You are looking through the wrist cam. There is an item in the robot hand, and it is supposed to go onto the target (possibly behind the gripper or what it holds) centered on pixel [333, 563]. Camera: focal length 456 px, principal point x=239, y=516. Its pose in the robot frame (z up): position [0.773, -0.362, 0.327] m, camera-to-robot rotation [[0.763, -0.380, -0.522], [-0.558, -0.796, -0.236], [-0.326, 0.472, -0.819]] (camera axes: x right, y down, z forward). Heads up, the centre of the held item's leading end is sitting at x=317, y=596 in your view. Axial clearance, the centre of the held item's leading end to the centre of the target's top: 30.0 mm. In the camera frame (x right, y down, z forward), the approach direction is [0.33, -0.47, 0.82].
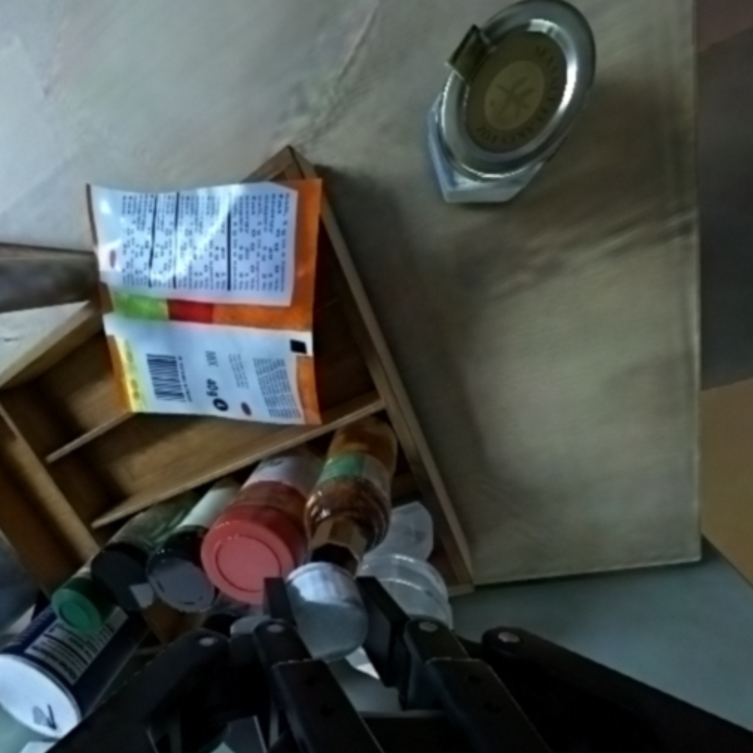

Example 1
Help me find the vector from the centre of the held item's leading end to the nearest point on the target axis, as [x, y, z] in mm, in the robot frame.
[-1.7, -5.2, 0.0]
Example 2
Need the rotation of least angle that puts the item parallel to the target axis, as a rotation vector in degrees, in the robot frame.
[-7, -20, 0]
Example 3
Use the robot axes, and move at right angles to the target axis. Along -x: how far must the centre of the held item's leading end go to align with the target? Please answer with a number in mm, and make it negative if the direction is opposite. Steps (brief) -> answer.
Move right ≈ 2.3 mm, along [0.72, -0.69, 0.00]
Move farther from the camera ≈ 4.9 mm, along [-0.69, -0.72, 0.00]
x: 2.3 × 0.72 + 4.9 × -0.69 = -1.7 mm
Answer: +1.7
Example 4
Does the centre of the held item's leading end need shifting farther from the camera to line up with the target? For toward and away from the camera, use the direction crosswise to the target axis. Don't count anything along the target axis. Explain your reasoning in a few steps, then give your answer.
Leading end at x=317, y=596, target at x=333, y=563
Gap along the axis ≈ 30.0 mm
Pushed straight on, it lands at x=330, y=553
Its miss has a component of 9.4 px closer to the camera
Scale that way ≈ 1.92 px/mm
Offset = 9.4 / 1.92 = 4.9 mm
Answer: Yes
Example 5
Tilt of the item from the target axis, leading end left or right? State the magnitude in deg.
Left, 19°
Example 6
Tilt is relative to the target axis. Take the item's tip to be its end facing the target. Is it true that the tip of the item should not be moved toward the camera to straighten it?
No
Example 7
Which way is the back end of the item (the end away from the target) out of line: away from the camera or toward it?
Toward it
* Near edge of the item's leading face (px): x=325, y=561
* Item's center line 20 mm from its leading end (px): x=328, y=630
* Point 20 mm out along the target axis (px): x=325, y=592
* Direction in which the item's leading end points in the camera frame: [-0.02, -0.40, 0.92]
